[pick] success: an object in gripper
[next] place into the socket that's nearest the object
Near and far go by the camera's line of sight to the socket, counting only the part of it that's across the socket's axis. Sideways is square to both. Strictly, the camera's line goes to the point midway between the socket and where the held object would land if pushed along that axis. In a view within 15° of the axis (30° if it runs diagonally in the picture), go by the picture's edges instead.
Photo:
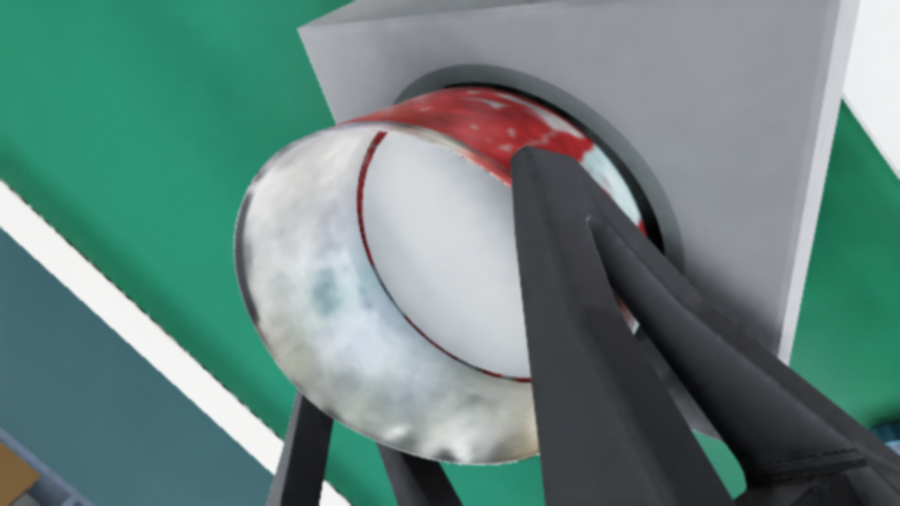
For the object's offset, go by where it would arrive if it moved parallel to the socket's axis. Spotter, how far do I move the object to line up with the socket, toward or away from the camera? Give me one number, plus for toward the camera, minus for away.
-1.4 mm

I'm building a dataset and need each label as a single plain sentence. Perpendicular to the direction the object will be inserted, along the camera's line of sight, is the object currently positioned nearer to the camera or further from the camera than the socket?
It is positioned nearer to the camera.

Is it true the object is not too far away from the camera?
Yes

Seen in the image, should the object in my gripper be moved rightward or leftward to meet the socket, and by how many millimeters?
Rightward, 1.1 mm

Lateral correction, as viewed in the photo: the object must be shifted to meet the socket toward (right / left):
Right

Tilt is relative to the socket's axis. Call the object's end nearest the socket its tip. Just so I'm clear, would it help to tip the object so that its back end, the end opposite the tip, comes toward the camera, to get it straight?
No
